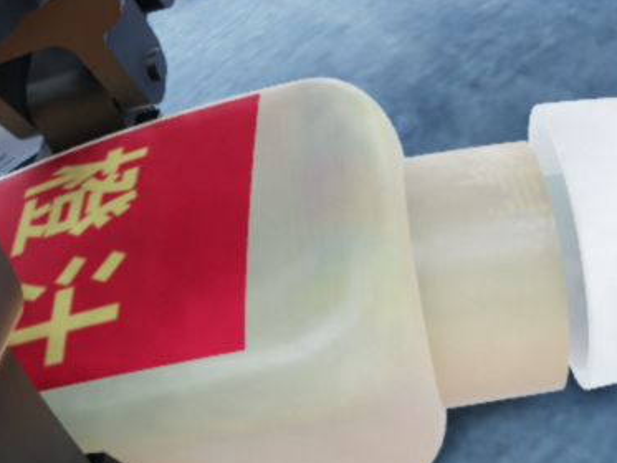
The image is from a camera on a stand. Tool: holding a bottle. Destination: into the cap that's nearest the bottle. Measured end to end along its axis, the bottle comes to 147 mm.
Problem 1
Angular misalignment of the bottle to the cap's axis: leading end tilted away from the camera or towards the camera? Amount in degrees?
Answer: 2° away
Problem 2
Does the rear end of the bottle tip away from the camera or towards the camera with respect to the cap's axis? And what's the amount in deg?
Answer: 2° towards
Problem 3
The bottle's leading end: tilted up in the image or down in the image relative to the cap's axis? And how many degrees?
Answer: 1° down
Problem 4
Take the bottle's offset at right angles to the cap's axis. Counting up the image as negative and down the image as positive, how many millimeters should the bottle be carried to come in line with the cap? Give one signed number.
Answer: -2 mm
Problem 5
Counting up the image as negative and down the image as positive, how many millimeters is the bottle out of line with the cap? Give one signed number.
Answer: +2 mm
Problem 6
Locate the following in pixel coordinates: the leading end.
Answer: (539, 265)
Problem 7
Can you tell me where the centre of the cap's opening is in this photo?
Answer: (557, 247)
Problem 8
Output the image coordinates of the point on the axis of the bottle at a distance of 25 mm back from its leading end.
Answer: (362, 294)
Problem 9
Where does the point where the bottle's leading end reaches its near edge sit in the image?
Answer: (563, 263)
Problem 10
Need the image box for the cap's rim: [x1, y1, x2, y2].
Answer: [531, 119, 589, 374]
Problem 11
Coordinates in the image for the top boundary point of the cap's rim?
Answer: (533, 122)
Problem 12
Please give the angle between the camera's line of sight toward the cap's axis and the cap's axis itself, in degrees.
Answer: 82
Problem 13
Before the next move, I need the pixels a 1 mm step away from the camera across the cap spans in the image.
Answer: 1.0
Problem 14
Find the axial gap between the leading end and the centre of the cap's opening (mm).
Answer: 3
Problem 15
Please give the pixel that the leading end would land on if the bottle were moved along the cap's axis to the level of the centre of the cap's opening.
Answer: (558, 262)
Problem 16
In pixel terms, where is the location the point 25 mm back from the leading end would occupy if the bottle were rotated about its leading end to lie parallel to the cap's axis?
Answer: (364, 298)
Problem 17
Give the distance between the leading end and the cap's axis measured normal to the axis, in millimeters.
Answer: 3
